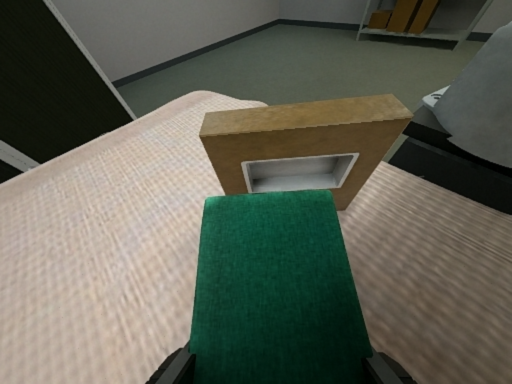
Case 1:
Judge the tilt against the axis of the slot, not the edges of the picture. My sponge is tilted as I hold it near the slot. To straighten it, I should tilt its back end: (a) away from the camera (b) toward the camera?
b
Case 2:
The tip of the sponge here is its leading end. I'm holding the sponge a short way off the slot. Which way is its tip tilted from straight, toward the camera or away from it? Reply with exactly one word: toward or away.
toward
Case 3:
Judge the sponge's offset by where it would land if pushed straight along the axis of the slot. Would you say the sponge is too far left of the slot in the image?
Yes
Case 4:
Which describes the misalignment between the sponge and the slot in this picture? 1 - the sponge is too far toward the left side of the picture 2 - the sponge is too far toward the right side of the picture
1
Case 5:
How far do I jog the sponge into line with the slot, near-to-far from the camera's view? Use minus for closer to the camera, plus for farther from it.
+12 mm
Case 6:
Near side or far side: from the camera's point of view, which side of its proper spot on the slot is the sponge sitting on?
Near side
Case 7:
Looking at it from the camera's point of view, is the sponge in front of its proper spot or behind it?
front
